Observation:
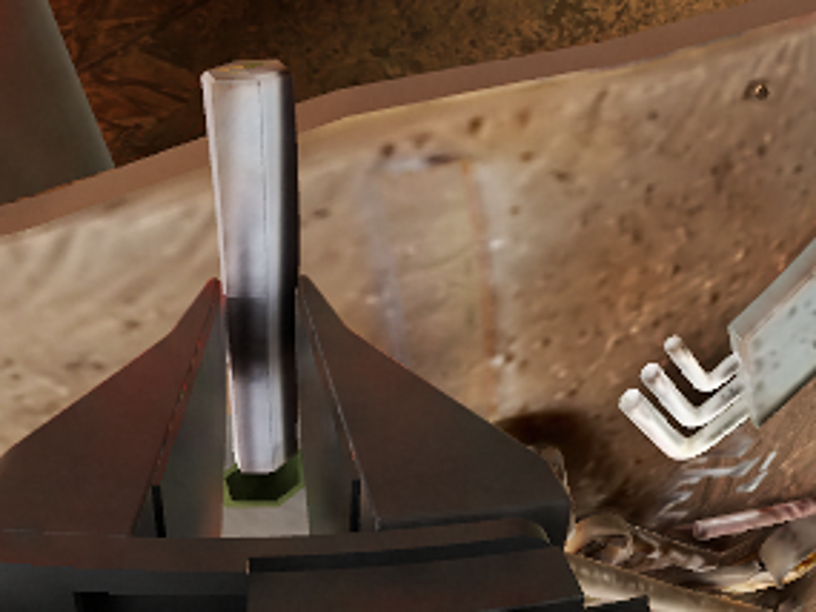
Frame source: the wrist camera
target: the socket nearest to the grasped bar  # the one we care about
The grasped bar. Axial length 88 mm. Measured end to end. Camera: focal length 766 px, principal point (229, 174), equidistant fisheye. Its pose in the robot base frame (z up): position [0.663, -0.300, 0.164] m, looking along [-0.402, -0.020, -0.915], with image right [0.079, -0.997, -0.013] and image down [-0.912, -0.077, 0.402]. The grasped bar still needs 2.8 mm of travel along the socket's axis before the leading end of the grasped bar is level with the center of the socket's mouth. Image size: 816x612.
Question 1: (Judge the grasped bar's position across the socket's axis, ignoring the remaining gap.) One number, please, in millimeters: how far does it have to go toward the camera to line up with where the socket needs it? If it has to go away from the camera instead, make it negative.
+3.4 mm

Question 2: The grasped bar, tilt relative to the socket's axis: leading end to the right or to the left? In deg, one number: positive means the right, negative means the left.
0

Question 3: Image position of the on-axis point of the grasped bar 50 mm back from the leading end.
(257, 272)

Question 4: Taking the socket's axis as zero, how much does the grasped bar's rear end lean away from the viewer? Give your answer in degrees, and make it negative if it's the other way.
-4

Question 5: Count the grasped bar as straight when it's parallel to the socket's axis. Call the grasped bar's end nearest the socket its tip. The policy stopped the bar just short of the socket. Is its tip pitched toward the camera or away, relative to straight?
Its tip is pitched away from the camera.

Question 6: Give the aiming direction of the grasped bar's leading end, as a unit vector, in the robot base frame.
[-0.99, -0.14, -0.07]

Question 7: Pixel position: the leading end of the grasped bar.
(266, 458)

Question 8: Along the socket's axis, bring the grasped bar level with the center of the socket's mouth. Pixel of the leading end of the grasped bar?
(266, 466)

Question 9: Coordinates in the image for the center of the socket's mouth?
(266, 477)

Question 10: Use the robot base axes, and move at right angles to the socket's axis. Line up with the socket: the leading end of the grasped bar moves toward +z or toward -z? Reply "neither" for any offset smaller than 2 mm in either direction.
+z

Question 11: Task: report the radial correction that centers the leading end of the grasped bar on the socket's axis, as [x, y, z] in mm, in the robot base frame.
[0.0, 0.1, 3.4]

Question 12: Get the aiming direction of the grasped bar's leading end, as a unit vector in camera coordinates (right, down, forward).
[0.06, 0.88, 0.46]
